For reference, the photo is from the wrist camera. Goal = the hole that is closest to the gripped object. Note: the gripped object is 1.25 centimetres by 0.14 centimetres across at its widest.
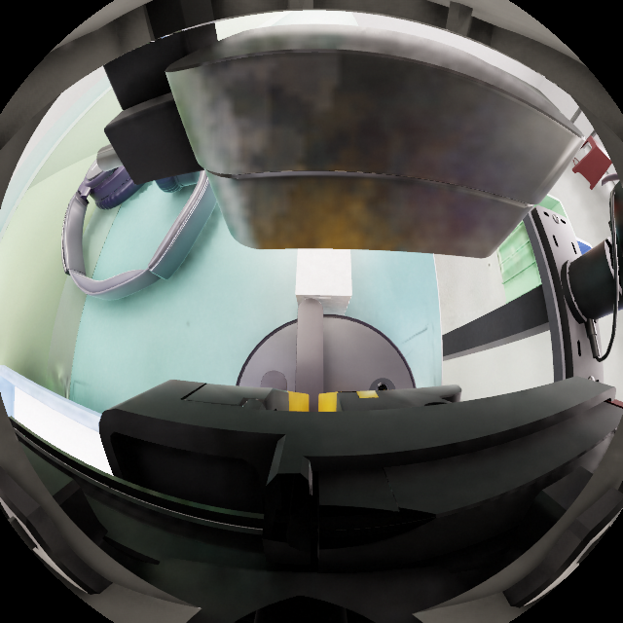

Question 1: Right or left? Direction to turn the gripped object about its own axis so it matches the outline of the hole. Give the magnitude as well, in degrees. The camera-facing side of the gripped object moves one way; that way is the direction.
2.7 deg left
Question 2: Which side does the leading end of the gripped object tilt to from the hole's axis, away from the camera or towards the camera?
away
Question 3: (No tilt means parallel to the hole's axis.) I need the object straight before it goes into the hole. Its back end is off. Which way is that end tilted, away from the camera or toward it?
Toward the camera.
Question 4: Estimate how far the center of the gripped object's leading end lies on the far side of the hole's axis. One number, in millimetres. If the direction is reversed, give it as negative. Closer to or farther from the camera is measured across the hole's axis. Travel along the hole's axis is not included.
0.3
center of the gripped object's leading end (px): (310, 298)
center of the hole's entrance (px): (317, 297)
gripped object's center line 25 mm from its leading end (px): (309, 348)
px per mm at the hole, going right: 2.0
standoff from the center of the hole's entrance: 0.6 mm
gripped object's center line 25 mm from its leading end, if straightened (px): (309, 349)
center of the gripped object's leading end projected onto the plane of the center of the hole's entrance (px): (310, 297)
